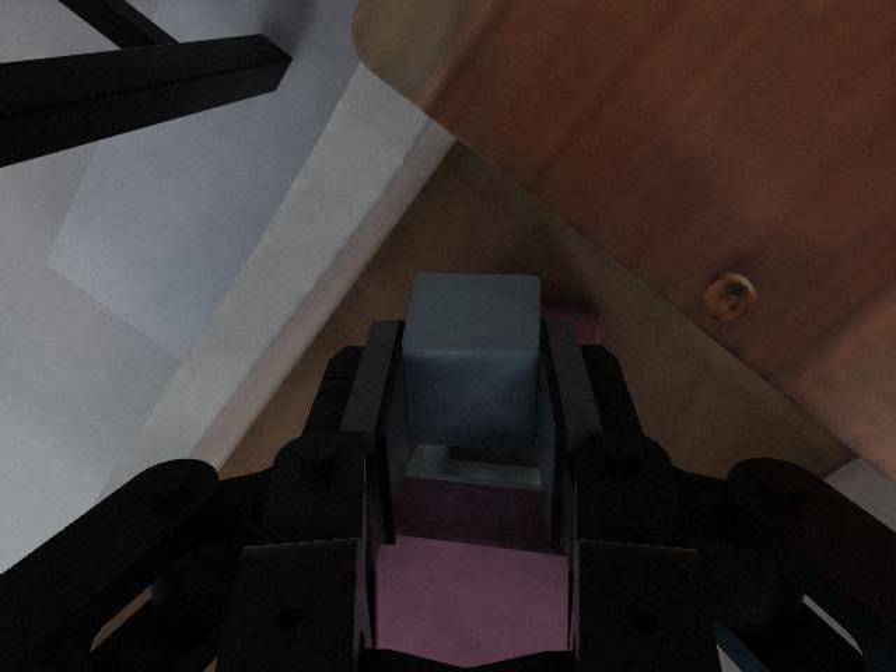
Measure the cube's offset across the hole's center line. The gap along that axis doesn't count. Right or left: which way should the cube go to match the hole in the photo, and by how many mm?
Right, 2.9 mm

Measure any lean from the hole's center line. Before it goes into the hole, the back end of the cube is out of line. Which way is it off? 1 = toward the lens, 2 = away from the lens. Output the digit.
1

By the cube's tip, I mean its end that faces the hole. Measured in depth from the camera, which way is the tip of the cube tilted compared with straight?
Away from the camera

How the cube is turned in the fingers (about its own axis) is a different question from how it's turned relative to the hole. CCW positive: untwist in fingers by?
+4°

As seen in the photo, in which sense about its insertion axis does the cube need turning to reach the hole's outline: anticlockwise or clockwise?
clockwise

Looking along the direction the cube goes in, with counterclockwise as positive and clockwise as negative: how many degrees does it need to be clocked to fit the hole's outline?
-7°
